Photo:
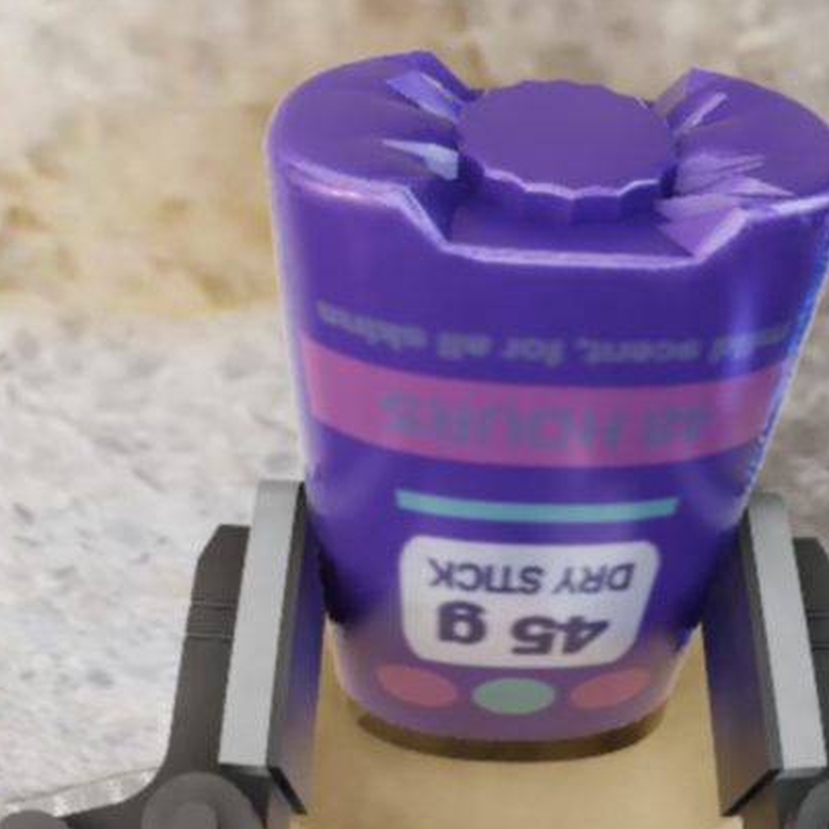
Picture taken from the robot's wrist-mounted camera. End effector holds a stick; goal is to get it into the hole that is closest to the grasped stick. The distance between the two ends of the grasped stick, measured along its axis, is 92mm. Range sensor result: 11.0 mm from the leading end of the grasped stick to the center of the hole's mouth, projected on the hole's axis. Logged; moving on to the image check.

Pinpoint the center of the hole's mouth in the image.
(505, 686)
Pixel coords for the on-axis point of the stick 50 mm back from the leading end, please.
(531, 445)
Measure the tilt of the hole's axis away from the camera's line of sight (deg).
36°
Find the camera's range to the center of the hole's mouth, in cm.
16.2 cm
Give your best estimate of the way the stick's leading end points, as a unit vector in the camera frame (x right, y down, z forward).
[-0.08, 0.67, 0.74]
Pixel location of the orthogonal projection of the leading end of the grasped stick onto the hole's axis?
(511, 645)
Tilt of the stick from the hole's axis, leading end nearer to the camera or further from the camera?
Further
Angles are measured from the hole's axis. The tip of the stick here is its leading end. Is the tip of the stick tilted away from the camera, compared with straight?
Yes
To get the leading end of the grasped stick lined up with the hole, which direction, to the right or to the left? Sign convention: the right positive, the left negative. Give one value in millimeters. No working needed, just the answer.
0
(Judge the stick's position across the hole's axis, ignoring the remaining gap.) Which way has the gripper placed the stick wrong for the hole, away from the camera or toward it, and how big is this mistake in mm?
Toward the camera, 2 mm.
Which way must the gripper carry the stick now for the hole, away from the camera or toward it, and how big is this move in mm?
Away from the camera, 2 mm.
